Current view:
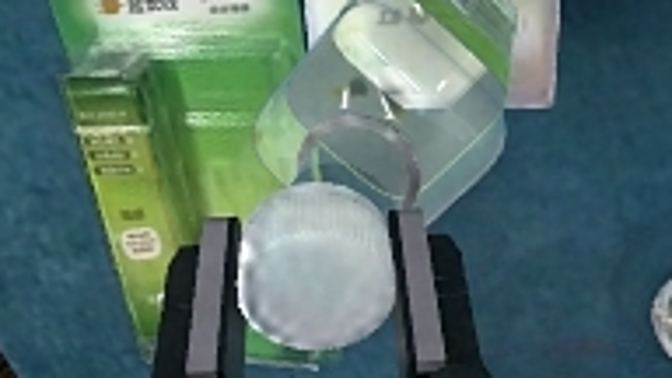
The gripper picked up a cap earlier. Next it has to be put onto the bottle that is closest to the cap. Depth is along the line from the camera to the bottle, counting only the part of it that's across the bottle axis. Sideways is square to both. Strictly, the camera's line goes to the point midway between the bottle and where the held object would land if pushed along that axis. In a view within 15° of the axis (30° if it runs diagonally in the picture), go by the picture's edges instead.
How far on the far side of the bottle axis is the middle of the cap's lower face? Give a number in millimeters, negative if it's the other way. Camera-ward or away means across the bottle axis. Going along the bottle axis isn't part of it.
1.2
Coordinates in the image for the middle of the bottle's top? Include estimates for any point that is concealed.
(357, 175)
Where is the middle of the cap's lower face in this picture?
(316, 243)
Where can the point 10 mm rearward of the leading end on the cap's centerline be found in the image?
(316, 273)
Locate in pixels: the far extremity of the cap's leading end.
(292, 295)
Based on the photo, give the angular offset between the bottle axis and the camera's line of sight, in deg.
30
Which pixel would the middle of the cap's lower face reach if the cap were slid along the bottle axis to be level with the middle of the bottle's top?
(348, 175)
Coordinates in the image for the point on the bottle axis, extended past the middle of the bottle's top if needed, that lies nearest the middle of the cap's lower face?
(326, 243)
